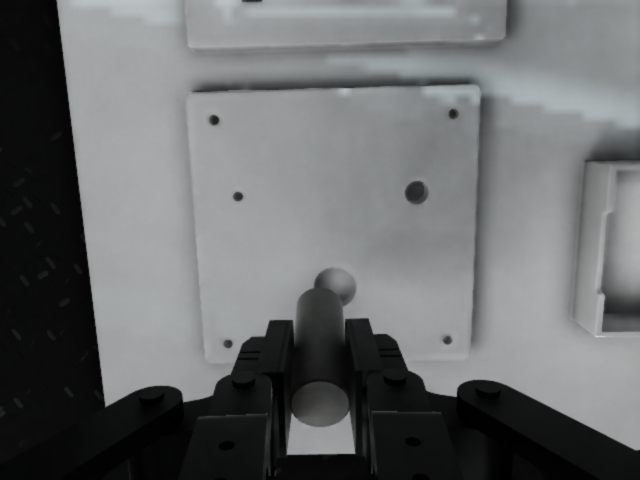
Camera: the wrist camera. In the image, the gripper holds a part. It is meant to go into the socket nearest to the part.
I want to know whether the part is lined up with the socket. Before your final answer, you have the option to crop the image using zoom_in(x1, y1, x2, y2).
zoom_in(210, 200, 440, 430)
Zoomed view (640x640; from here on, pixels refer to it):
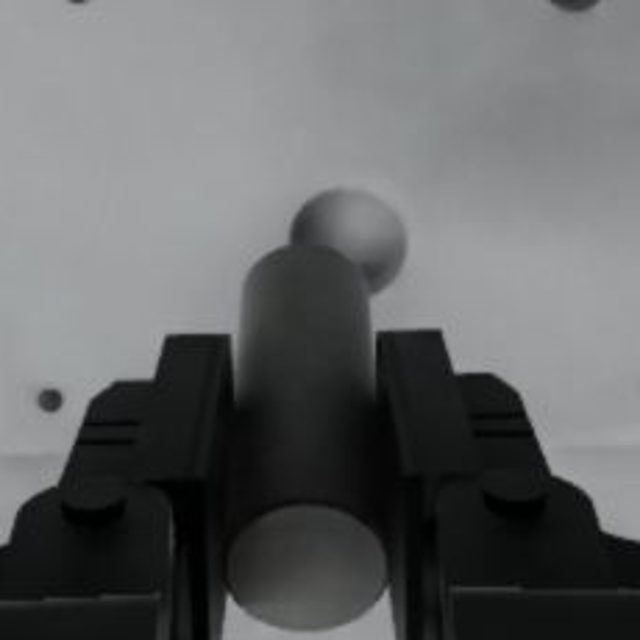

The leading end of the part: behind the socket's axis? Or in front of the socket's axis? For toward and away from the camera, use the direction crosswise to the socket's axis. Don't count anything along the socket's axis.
In front

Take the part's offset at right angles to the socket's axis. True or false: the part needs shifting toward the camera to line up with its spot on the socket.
False

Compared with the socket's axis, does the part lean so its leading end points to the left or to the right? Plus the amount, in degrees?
1° left

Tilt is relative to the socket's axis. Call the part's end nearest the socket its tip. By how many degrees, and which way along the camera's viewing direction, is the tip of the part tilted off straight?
12° toward the camera

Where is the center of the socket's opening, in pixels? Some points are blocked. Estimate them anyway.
(348, 243)

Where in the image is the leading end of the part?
(304, 298)

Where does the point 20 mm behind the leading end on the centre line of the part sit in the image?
(305, 390)

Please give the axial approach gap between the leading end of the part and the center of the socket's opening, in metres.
0.029

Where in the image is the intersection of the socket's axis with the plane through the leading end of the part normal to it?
(351, 313)

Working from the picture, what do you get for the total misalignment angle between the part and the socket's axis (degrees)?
12
